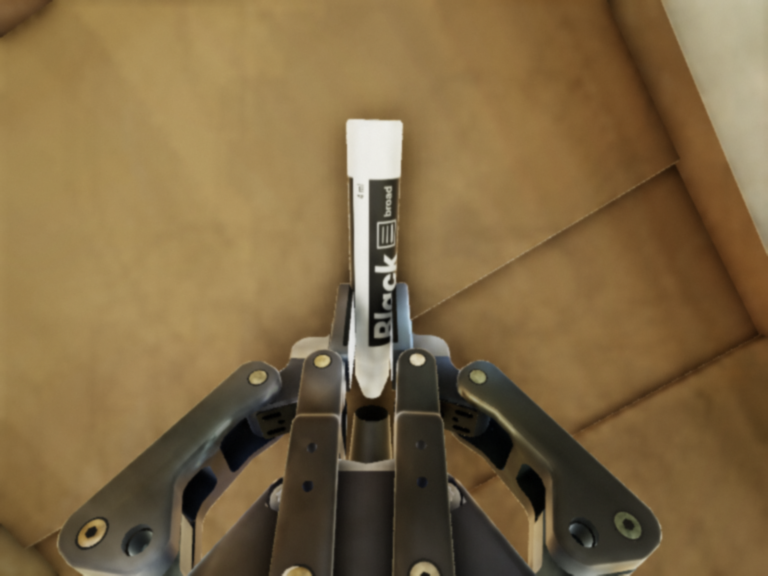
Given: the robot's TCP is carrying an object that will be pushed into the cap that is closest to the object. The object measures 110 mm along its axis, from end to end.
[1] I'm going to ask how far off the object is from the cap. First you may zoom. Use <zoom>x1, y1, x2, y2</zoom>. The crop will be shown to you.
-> <zoom>270, 260, 440, 430</zoom>
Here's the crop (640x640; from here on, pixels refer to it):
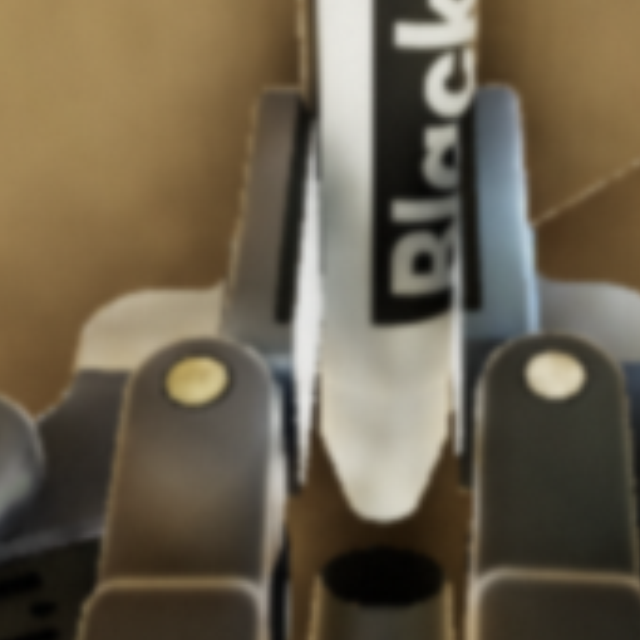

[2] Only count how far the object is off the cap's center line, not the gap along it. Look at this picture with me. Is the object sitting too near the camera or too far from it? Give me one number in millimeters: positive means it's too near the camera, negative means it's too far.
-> -2 mm

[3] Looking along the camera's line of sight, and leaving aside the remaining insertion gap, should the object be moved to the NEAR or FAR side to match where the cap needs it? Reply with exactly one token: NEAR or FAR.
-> NEAR

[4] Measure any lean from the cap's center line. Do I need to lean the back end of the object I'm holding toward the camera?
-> No.

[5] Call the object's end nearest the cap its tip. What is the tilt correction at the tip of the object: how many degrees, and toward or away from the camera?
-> 14° toward the camera
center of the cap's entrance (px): (383, 578)
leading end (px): (383, 498)
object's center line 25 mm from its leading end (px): (385, 312)
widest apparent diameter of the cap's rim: 127 px
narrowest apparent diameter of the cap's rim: 60 px
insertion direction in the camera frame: [-0.03, 0.99, 0.17]
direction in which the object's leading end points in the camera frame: [-0.02, 0.92, 0.40]
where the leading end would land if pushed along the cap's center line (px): (382, 569)
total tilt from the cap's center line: 14°
